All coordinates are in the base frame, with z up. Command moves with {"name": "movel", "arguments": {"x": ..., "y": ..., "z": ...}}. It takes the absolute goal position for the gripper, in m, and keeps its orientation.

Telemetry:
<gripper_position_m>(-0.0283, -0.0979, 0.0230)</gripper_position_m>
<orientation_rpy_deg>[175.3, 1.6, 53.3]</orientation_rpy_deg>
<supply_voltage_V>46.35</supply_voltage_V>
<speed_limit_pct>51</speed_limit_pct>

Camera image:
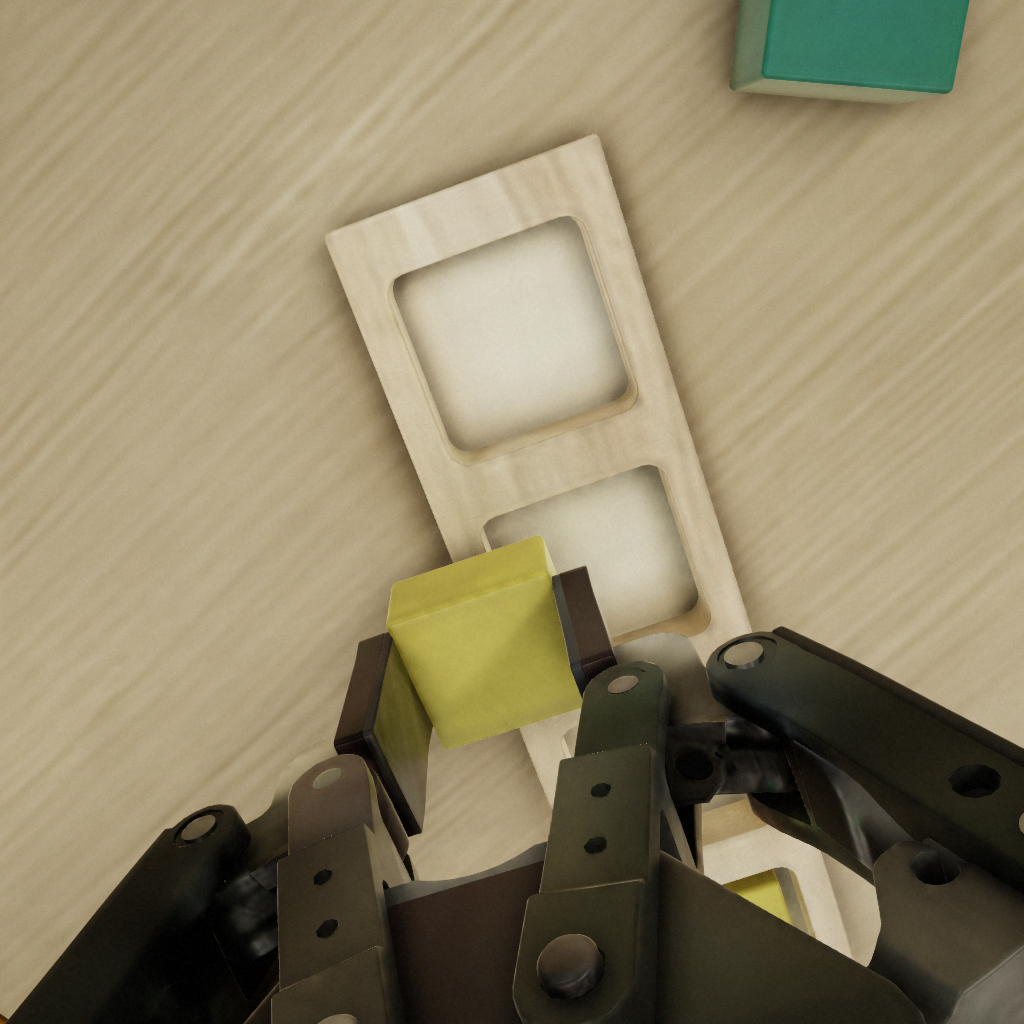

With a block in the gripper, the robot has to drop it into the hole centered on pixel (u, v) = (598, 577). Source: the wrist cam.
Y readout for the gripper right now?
-0.0979 m
